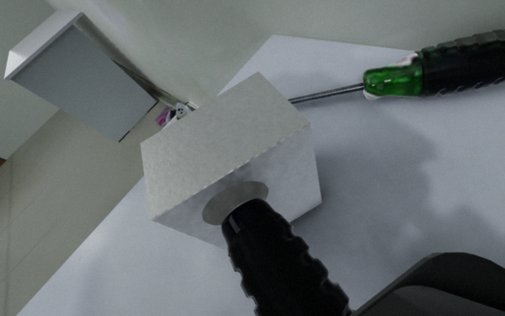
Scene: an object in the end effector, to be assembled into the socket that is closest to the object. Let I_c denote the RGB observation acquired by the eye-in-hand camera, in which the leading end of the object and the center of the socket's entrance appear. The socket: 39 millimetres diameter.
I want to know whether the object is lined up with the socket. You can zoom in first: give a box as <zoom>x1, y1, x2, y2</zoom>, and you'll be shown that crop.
<zoom>130, 106, 340, 316</zoom>
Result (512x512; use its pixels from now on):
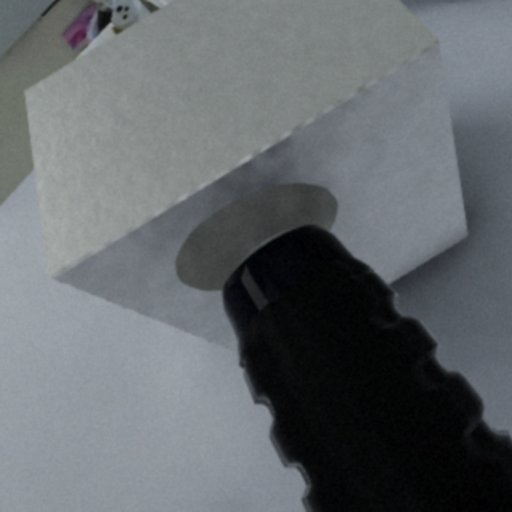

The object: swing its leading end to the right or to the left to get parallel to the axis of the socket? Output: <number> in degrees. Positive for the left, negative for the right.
-8

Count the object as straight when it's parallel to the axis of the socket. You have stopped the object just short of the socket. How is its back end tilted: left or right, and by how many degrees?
Right, 8°

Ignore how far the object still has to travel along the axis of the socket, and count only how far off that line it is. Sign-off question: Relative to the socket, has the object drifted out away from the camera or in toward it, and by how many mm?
In toward the camera, 3.5 mm

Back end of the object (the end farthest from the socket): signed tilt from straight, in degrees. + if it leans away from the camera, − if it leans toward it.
7°

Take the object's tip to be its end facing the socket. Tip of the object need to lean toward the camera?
No
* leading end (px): (267, 252)
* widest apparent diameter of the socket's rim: 176 px
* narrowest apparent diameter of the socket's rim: 84 px
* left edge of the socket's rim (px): (179, 280)
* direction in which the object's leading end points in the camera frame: [-0.55, -0.68, 0.48]
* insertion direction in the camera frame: [-0.41, -0.68, 0.61]
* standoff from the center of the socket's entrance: 5.0 mm
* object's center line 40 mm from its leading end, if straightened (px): (357, 452)
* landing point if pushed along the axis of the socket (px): (258, 233)
